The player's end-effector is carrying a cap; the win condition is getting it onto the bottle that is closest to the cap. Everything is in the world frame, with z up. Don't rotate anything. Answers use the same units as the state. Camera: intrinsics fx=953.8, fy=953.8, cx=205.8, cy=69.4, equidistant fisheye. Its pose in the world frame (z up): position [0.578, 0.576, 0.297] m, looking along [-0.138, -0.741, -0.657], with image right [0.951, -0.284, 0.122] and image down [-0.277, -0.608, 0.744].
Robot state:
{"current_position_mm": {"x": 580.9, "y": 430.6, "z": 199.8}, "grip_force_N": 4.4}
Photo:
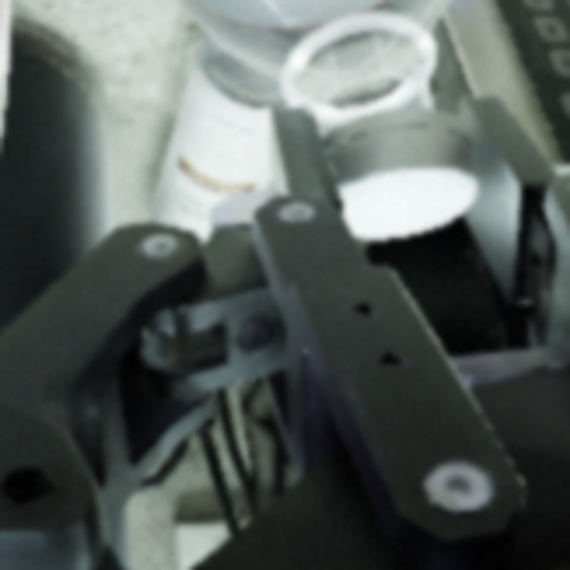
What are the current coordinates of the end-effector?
{"x": 580.9, "y": 430.6, "z": 199.8}

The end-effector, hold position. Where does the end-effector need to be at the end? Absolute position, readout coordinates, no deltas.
{"x": 580.9, "y": 430.6, "z": 199.8}

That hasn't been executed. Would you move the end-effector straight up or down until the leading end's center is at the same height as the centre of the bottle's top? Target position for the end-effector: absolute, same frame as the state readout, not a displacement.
{"x": 580.9, "y": 430.6, "z": 195.1}
